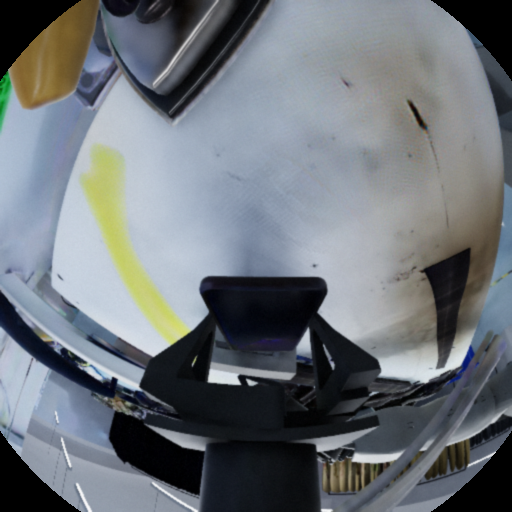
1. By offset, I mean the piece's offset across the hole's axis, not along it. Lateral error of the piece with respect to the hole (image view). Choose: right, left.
Right
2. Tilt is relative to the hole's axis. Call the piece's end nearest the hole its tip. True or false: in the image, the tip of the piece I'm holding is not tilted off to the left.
True
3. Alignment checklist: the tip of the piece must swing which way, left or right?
left
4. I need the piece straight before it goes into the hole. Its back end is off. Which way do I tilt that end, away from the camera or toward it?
Away from the camera.
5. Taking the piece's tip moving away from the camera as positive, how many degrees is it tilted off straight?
12°
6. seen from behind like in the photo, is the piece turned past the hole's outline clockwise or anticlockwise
anticlockwise
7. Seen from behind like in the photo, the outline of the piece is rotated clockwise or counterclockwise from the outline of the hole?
counterclockwise
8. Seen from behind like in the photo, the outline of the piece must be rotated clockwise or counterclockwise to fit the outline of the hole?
clockwise
